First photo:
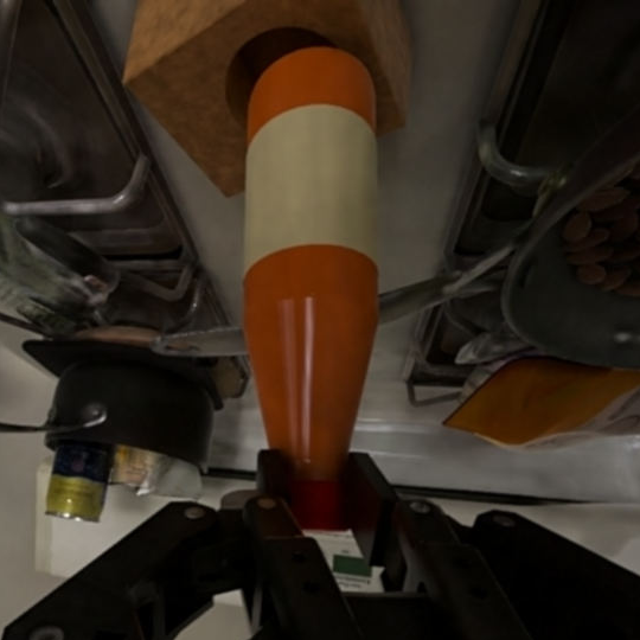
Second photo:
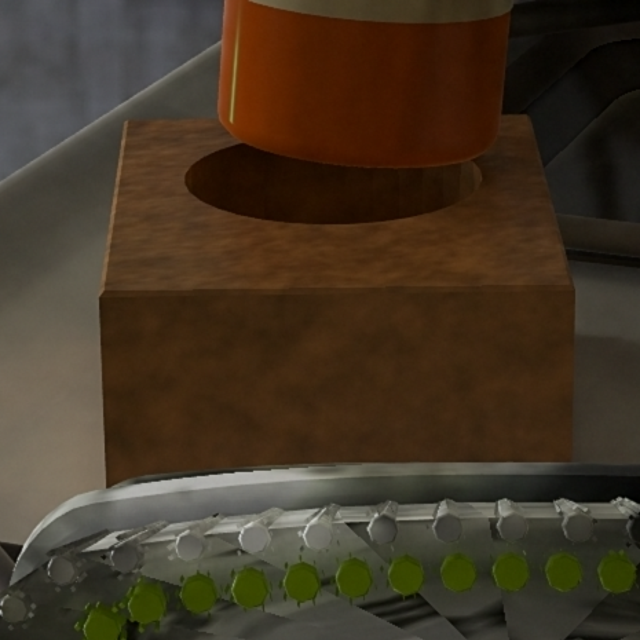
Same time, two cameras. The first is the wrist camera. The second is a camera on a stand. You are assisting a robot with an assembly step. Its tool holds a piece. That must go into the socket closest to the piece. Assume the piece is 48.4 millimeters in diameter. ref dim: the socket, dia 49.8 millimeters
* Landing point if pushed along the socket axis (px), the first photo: (311, 93)
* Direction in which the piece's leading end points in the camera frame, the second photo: [-0.07, 0.95, 0.30]
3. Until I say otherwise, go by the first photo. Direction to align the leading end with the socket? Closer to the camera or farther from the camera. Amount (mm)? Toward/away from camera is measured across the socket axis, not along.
1.1 mm farther
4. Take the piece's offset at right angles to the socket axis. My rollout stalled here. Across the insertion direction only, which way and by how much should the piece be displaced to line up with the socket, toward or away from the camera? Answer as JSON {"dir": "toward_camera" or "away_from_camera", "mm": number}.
{"dir": "away_from_camera", "mm": 1.1}
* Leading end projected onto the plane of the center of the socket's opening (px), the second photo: (357, 161)
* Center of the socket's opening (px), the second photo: (333, 176)
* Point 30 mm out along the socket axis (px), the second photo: (331, 2)
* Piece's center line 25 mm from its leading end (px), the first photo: (310, 160)
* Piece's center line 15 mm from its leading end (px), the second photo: (363, 52)
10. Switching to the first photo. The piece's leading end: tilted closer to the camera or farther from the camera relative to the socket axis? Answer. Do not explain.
Closer
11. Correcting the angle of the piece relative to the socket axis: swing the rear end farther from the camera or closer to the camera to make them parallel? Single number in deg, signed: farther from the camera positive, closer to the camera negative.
-2
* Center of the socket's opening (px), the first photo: (287, 94)
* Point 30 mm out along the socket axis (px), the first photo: (278, 161)
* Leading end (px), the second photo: (356, 139)
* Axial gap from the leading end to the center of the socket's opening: 4.0 mm
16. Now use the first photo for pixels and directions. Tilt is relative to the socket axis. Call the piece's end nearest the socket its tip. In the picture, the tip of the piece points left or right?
left
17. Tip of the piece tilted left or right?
Left
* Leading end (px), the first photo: (310, 102)
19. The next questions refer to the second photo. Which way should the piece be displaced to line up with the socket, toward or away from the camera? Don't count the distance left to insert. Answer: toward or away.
toward
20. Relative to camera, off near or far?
Far
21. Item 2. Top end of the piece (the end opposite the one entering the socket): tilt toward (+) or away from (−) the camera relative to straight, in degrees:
-4°
